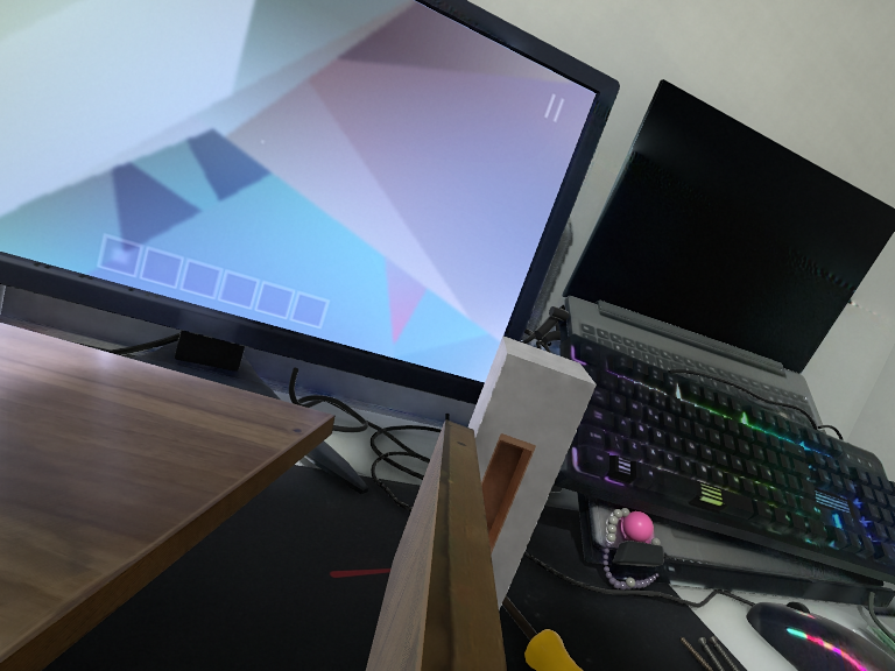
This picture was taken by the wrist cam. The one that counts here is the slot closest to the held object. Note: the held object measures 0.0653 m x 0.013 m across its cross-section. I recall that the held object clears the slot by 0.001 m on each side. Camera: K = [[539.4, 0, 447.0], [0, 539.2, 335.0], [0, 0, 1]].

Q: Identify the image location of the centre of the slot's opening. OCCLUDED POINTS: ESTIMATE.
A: (489, 511)

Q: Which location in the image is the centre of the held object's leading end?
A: (433, 495)

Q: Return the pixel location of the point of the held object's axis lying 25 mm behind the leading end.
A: (430, 519)

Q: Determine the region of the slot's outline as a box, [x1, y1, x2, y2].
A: [448, 439, 532, 578]

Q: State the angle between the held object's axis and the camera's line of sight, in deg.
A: 20

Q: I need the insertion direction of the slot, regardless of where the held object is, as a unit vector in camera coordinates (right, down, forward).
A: [0.05, -0.20, 0.98]

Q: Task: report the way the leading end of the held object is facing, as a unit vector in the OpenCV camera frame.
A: [0.02, -0.06, 1.00]

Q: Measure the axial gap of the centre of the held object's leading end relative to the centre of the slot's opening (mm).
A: 13.0

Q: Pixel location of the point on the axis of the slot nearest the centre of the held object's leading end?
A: (490, 527)

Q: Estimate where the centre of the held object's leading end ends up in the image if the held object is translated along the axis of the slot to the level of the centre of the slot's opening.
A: (435, 481)

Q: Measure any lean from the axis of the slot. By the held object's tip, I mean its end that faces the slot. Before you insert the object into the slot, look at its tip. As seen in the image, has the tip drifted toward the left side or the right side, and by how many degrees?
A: The left side, 2 degrees

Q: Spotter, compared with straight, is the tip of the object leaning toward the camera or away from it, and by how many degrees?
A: Away from the camera, 8°

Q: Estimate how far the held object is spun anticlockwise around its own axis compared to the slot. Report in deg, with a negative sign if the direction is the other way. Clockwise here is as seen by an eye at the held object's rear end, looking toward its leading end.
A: 0

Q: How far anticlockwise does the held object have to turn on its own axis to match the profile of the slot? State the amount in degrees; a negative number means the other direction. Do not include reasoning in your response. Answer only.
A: 0

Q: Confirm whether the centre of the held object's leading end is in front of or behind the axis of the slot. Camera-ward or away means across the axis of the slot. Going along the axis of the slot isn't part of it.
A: In front

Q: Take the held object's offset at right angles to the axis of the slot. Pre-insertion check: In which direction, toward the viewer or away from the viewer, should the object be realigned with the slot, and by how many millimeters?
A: Away from the viewer, 13.0 mm

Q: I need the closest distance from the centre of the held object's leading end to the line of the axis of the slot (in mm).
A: 28.0
